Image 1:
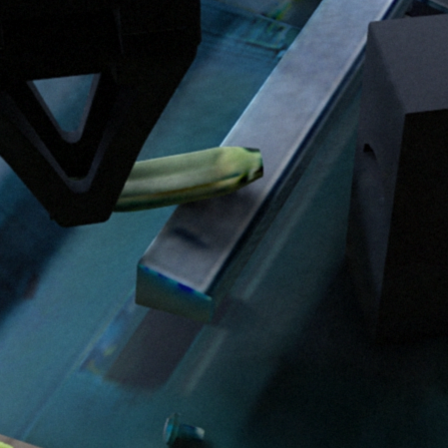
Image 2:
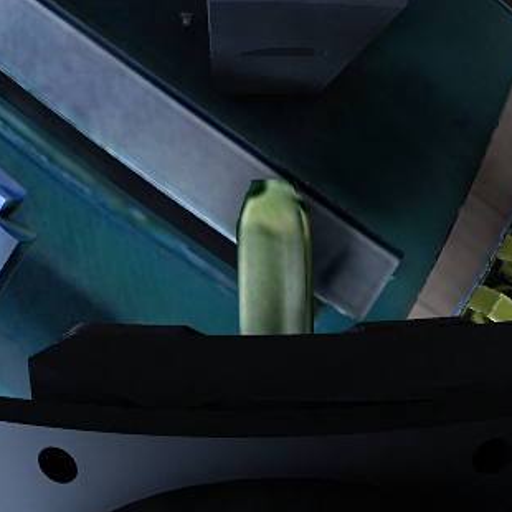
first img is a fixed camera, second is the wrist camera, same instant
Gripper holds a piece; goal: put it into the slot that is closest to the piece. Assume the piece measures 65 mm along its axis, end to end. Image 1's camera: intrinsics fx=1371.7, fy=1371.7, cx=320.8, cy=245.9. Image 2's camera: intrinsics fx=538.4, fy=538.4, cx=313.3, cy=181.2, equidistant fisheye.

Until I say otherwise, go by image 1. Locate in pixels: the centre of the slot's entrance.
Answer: [374, 167]
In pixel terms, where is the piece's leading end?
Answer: [262, 159]
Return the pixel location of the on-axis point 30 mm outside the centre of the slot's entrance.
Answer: [278, 178]
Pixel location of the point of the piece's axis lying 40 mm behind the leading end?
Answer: [130, 185]
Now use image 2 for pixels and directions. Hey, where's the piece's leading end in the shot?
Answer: [273, 178]
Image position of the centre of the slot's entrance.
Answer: [285, 52]
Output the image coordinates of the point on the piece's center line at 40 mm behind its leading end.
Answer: [275, 328]
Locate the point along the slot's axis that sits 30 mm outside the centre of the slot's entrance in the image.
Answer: [287, 162]
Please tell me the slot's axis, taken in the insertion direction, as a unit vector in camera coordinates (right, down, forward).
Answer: [-0.02, -1.00, 0.02]
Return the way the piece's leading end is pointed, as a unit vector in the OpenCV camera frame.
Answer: [0.00, -1.00, -0.08]
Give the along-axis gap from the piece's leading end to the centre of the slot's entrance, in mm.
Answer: 34.3 mm
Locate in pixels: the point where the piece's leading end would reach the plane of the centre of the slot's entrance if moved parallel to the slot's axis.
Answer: [271, 47]
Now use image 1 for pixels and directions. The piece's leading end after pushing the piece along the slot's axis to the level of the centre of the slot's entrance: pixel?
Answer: [371, 146]
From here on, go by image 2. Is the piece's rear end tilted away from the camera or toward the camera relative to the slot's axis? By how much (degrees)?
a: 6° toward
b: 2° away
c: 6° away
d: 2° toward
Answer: c
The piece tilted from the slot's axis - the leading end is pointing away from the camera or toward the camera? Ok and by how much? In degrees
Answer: toward, 6°
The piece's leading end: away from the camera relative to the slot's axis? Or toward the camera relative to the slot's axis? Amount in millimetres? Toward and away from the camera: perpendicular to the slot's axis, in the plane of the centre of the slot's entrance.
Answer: toward, 5.2 mm
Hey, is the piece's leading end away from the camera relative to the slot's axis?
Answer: no
